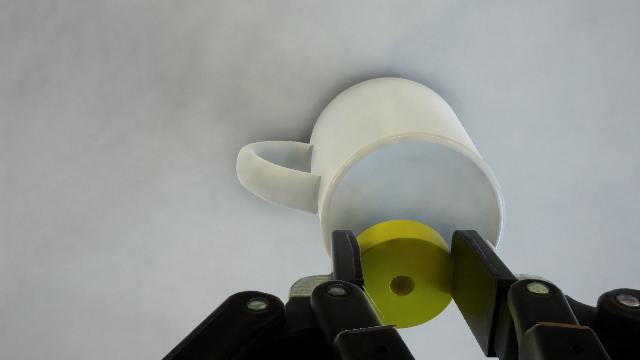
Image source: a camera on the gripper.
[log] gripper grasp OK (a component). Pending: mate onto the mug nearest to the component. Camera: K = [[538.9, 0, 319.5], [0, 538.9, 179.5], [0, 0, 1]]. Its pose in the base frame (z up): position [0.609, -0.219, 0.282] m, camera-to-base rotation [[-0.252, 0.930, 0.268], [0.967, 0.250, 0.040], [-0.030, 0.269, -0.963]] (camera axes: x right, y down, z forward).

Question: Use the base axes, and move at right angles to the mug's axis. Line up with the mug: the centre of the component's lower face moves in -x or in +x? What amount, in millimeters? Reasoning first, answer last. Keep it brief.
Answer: Move right ≈ 9.6 mm, along [-0.55, 0.84, 0.00]
Move away from the camera ≈ -8.9 mm, along [0.84, 0.55, 0.00]
x: 9.6 × -0.55 + -8.9 × 0.84 = -12.8 mm
Answer: 12.8 mm -x
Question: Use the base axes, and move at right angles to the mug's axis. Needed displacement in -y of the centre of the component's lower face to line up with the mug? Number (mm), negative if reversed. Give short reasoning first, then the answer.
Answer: Move right ≈ 9.6 mm, along [-0.55, 0.84, 0.00]
Move away from the camera ≈ -8.9 mm, along [0.84, 0.55, 0.00]
y: 9.6 × 0.84 + -8.9 × 0.55 = 3.2 mm
Answer: -3.2
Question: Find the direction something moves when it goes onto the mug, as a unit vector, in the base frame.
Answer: [0.00, 0.00, -1.00]
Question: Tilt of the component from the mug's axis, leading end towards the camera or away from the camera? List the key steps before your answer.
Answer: If it were straight, the component would be seen about 25° from end-on
It's seen about 37° from end-on
Its tail end leans 37 - 25 = 12° away from the camera, so its leading end points towards the camera
Answer: towards
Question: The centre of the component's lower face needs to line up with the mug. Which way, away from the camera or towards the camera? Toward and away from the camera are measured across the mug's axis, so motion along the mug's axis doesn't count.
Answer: towards
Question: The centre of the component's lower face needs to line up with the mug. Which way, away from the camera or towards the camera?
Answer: towards
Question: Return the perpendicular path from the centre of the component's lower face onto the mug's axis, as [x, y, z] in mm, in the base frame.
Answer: [-12.7, 3.2, 0.0]
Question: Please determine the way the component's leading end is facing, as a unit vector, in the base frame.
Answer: [-0.17, -0.10, -0.98]
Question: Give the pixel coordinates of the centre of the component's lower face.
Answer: (396, 265)
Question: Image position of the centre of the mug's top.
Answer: (412, 223)
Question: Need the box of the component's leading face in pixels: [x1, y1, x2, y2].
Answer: [342, 219, 449, 307]
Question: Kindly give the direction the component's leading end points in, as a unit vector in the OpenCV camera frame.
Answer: [-0.03, -0.45, 0.89]
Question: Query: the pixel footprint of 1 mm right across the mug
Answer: 2.9
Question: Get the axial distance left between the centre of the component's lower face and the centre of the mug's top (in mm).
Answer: 10.0
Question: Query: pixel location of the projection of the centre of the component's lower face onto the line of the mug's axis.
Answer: (416, 233)
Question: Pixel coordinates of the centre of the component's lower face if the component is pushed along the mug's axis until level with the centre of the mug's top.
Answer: (393, 253)
